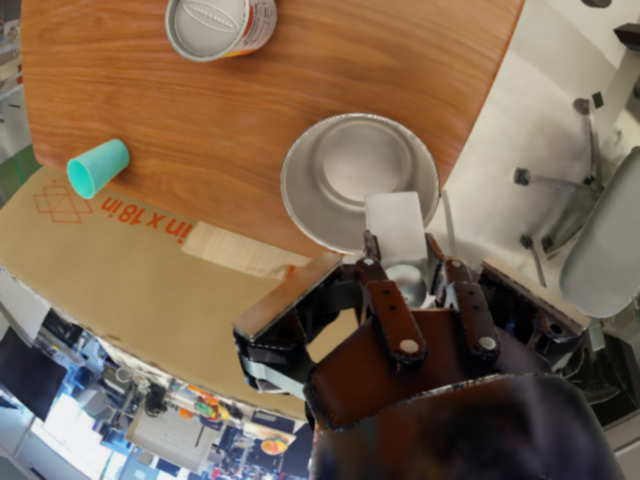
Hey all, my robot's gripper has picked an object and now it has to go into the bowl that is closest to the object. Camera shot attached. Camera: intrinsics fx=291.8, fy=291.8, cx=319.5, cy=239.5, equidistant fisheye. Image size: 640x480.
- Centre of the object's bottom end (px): (391, 213)
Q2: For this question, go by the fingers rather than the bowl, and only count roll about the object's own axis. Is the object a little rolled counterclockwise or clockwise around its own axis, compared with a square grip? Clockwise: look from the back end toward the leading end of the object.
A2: Counterclockwise
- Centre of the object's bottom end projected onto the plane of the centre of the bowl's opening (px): (390, 202)
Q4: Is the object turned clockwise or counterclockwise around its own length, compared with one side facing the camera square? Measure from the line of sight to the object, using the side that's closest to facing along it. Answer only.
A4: Clockwise
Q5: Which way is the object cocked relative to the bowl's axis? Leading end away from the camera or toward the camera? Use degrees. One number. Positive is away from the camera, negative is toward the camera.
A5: -5.6
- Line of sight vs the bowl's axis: 28.9 deg
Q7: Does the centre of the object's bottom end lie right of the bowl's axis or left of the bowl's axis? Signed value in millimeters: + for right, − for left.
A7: 24.0
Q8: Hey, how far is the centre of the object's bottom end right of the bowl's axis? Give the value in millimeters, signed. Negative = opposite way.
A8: 24.0
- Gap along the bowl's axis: 14.9 mm
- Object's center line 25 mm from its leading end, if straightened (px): (391, 234)
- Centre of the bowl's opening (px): (358, 193)
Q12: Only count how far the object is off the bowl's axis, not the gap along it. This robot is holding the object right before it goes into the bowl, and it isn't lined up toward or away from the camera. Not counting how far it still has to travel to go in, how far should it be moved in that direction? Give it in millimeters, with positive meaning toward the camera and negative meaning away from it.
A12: +5.4 mm
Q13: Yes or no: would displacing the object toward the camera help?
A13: Yes
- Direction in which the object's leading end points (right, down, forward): [0.08, -0.69, 0.72]
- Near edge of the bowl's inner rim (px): (359, 116)
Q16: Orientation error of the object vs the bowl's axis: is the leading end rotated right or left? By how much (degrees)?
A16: 5.6 deg left
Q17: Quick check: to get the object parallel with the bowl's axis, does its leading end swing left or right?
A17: Right
